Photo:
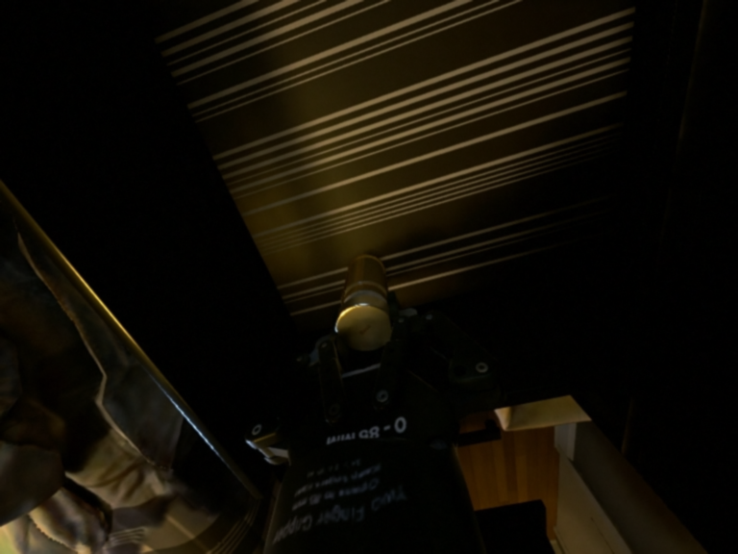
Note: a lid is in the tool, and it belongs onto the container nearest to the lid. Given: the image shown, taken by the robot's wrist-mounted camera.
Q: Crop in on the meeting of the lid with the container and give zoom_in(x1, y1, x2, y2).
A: zoom_in(310, 250, 410, 350)
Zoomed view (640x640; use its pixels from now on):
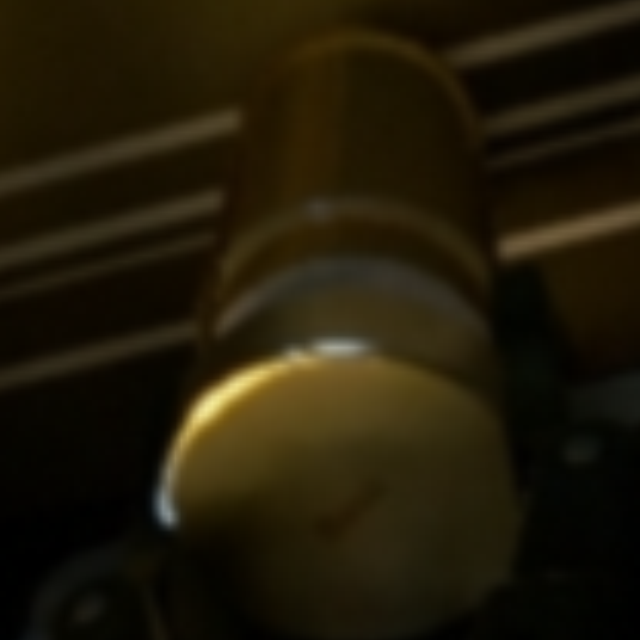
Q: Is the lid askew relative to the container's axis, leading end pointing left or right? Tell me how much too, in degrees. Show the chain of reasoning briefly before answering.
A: Leading end at (352, 438)
10 mm back along its center line: (350, 490)
If it were straight, that would be at (350, 485)
The difference has a component of 0.0 px right
At about 8.53 px/mm, that's 0.0 / 8.53 = 0.0 mm
Its tail end leans asin(0.0 / 10) = 0° that way
So: 0 degrees
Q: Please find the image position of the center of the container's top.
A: (354, 346)
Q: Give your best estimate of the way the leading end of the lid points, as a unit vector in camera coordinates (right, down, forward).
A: [0.00, -0.47, 0.88]
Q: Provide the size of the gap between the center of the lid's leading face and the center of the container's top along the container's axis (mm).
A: 23.2 mm
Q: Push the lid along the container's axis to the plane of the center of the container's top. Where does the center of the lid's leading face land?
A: (354, 343)
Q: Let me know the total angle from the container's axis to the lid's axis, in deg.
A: 4 degrees
